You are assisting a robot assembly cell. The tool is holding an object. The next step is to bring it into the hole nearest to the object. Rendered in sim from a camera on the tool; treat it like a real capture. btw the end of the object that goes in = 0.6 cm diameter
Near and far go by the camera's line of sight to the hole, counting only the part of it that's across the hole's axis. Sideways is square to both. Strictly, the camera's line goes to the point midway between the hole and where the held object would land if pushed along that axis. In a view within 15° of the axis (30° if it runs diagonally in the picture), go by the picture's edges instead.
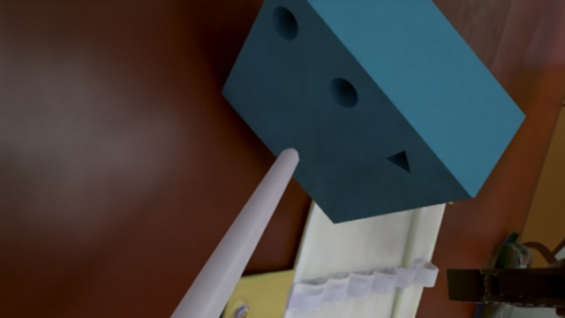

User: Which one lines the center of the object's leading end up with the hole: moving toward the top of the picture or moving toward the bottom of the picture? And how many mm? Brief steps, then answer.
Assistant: Leading end at (293, 152), hole at (343, 93)
Gap along the axis ≈ 21.6 mm
Pushed straight in, it lands at (346, 103)
Its miss has a component of 9.8 px toward the bottom of the picture
Scale that way ≈ 3.83 px/mm
Offset = 9.8 / 3.83 = 2.6 mm
=> up, 2.6 mm

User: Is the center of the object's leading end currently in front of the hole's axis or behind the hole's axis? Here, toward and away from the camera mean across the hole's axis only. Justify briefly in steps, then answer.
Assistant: Leading end at (293, 152), hole at (343, 93)
Gap along the axis ≈ 21.6 mm
Pushed straight in, it lands at (346, 103)
Its miss has a component of 5.0 px away from the viewer
Scale that way ≈ 2.58 px/mm
Offset = 5.0 / 2.58 = 1.9 mm
=> behind

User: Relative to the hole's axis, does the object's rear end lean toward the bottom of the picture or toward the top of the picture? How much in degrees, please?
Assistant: down, 14°

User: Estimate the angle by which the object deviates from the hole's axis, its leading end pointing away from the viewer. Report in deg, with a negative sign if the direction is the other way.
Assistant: 9
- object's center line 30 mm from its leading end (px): (226, 264)
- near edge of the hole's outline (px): (352, 84)
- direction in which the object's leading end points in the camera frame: [0.43, -0.71, 0.56]
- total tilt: 16°
